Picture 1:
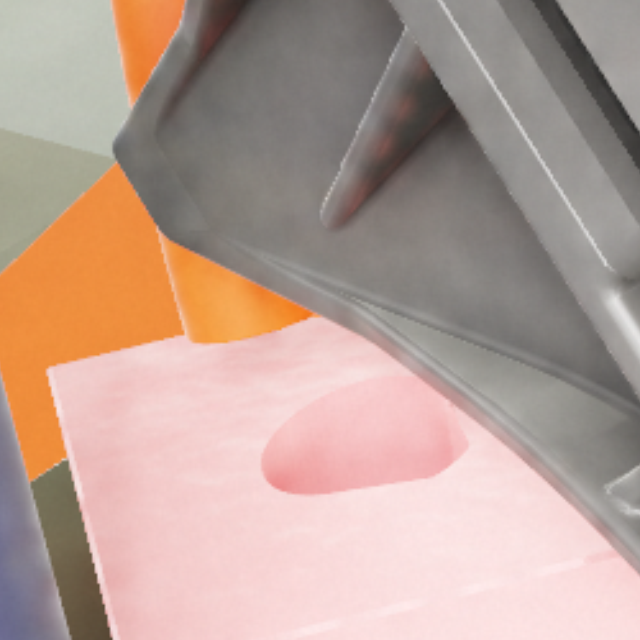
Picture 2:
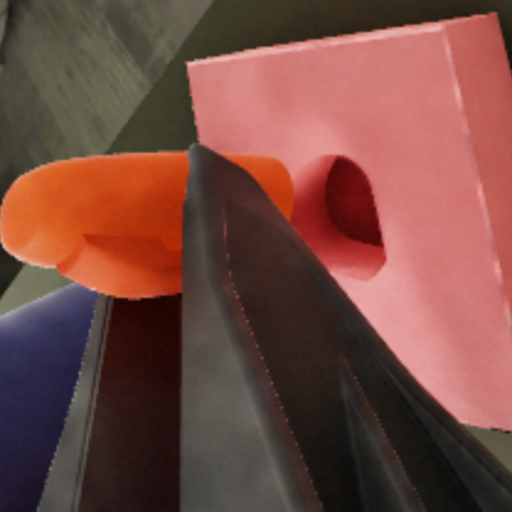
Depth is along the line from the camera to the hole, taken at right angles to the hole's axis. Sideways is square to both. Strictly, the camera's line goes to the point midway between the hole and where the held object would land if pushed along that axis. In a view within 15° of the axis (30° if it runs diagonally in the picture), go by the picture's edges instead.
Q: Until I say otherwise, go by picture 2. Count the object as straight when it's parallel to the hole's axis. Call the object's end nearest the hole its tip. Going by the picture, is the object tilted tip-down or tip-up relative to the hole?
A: tip-down
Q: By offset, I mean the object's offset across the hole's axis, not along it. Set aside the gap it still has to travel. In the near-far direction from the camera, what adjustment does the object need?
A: Move it nearer the camera.
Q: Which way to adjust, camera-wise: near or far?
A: Near.
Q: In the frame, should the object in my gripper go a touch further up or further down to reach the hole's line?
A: down
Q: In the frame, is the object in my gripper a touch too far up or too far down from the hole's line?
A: up
